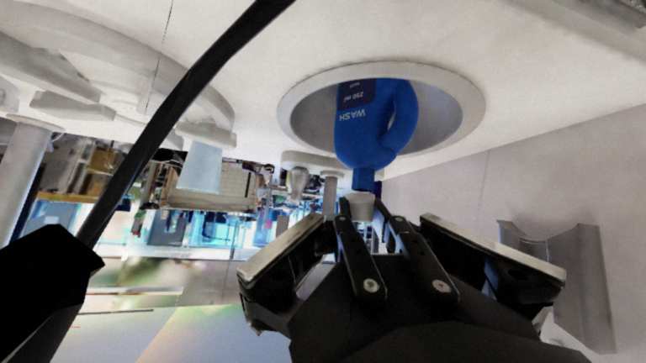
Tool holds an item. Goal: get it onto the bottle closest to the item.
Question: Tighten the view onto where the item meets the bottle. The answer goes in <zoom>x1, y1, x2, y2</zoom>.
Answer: <zoom>300, 150, 400, 250</zoom>
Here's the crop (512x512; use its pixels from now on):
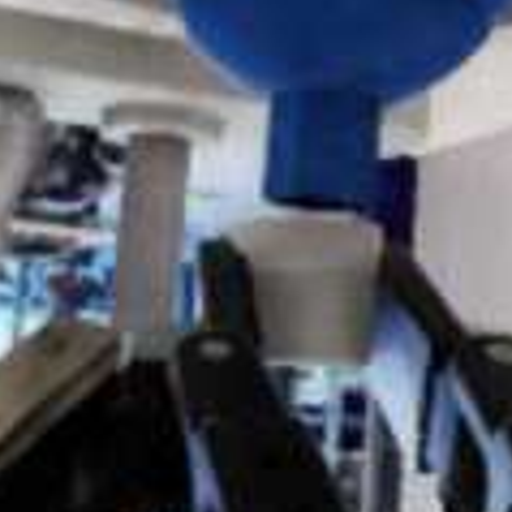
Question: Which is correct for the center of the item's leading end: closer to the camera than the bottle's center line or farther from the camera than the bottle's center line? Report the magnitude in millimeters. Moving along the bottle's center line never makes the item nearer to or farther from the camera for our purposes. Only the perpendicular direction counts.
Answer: Can't tell exactly from this view: somewhere between 6.0 mm closer and 14.0 mm farther. I'd look again from closer, or from another side.
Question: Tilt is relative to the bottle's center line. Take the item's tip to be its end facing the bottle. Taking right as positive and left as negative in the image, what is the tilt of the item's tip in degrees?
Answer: -4°
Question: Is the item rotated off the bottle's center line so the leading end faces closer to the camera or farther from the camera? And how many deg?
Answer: 0°
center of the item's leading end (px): (304, 227)
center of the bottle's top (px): (318, 204)
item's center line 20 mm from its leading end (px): (305, 346)
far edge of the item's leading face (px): (304, 236)
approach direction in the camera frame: [0.10, -0.98, 0.18]
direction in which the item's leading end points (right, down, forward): [0.03, -0.98, 0.19]
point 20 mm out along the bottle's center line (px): (310, 321)
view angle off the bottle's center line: 81°
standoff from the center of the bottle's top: 4.4 mm
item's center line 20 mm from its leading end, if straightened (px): (296, 346)
